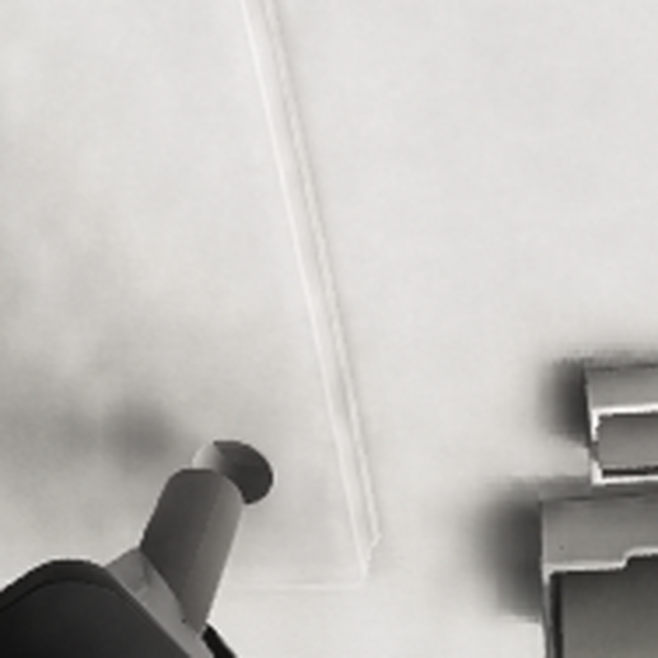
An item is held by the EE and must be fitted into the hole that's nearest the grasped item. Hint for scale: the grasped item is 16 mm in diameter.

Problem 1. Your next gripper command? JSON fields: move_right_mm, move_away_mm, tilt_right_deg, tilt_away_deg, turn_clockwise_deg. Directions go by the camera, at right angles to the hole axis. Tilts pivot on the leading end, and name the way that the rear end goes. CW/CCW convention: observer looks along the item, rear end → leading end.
{"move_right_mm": 3.3, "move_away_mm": 5.0, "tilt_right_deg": -1, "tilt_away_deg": 0, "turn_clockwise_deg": 0}
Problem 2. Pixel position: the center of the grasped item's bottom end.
(204, 499)
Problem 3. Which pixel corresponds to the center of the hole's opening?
(232, 473)
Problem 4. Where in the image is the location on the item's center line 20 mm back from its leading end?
(177, 568)
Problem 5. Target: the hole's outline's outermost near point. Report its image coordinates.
(244, 444)
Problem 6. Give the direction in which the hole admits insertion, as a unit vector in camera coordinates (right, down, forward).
[0.26, -0.47, 0.84]
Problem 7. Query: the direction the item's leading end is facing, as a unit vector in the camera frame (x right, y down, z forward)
[0.24, -0.48, 0.85]
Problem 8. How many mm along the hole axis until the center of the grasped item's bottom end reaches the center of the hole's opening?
16.3 mm
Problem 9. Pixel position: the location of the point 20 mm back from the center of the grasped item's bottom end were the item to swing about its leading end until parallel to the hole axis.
(174, 568)
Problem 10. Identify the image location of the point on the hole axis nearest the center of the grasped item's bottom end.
(212, 523)
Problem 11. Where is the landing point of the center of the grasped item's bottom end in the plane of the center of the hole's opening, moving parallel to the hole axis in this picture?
(224, 450)
